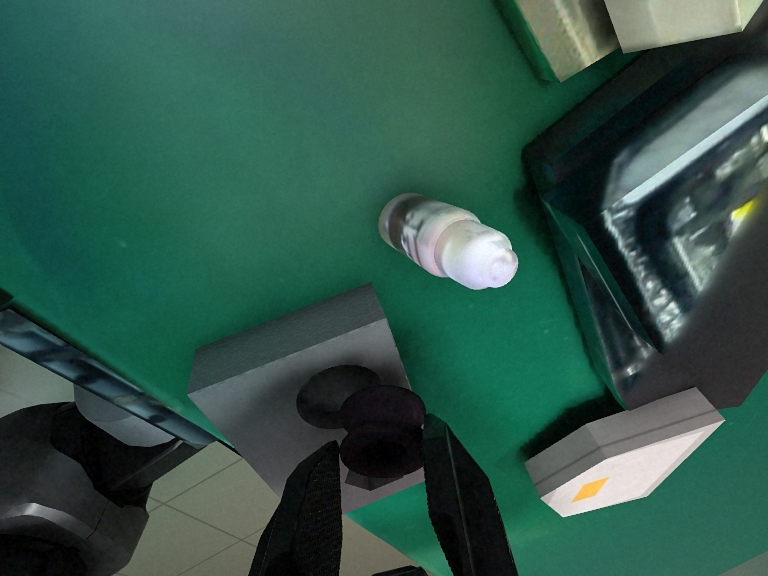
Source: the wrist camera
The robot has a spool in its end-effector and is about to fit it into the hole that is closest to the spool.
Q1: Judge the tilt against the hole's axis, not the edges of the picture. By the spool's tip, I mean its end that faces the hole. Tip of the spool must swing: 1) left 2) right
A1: 1

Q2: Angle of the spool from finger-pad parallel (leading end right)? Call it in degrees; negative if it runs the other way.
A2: 3

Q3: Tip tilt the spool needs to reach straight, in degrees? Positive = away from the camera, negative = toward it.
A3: +2°

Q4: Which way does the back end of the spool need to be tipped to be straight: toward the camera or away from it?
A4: The back end needs to be tipped toward the camera.

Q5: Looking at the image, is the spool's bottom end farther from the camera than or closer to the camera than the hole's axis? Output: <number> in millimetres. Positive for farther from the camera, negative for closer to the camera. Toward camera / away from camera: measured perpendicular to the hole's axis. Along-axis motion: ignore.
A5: -1.5

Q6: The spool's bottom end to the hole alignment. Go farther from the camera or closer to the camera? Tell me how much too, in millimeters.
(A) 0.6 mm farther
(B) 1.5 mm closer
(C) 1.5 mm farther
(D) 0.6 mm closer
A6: C
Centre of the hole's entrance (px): (341, 398)
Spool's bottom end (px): (383, 413)
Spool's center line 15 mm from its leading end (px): (385, 450)
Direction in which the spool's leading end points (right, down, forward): [-0.05, -0.60, 0.80]
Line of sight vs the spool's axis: 54 degrees
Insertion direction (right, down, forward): [-0.25, -0.54, 0.81]
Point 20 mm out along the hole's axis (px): (350, 439)
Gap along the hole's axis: 14.4 mm
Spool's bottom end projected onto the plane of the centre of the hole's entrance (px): (374, 386)
